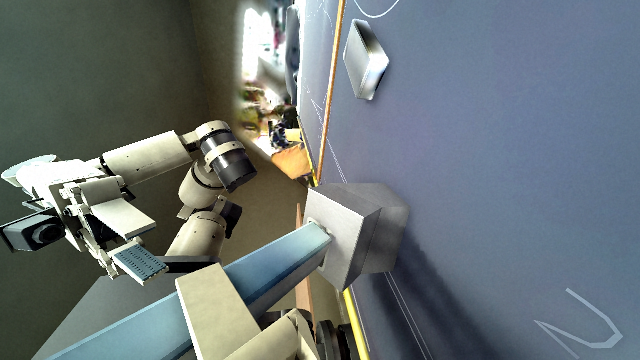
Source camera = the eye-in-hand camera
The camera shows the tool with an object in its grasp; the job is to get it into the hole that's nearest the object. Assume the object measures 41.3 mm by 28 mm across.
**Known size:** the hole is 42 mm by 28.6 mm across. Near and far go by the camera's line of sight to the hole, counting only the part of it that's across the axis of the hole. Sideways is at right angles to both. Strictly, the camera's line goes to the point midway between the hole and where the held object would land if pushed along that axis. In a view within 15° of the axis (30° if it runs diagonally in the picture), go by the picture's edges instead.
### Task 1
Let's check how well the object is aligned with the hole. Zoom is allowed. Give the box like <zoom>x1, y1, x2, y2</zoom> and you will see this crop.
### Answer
<zoom>140, 60, 440, 360</zoom>
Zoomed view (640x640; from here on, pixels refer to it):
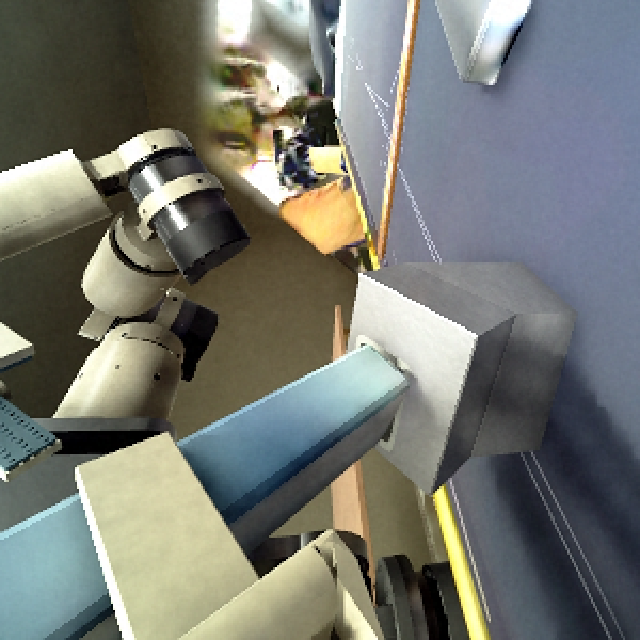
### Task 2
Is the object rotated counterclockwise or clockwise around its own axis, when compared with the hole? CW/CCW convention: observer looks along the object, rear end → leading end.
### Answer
clockwise
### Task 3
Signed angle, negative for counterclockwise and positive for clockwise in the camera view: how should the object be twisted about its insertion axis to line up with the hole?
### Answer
-13°
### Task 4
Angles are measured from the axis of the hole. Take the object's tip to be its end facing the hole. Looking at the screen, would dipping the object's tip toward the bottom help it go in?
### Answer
Yes
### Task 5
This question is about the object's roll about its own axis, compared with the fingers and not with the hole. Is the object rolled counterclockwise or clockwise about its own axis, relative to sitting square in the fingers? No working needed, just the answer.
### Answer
clockwise
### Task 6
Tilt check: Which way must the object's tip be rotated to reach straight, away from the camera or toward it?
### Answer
The tip must be rotated 4° toward the camera.
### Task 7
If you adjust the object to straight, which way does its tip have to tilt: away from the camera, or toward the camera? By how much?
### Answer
Toward the camera, 4 degrees
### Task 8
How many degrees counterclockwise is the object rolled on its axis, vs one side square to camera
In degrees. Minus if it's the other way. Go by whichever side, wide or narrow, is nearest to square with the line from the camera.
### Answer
+21
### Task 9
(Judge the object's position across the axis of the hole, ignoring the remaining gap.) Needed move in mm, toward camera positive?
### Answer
-6 mm
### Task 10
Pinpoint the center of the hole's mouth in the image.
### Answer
(374, 392)
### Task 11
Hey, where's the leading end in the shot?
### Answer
(375, 391)
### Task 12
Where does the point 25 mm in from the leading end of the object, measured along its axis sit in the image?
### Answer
(339, 416)
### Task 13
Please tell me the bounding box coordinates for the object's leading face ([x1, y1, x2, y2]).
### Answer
[342, 342, 414, 439]
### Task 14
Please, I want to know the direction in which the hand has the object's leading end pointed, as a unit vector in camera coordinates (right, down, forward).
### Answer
[0.59, -0.15, 0.79]
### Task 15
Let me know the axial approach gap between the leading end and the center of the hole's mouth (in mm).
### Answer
4
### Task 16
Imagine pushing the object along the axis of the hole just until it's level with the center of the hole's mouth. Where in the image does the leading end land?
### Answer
(381, 388)
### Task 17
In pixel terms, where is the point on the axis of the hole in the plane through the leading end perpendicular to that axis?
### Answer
(368, 396)
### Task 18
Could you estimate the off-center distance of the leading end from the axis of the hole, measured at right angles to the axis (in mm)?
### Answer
6
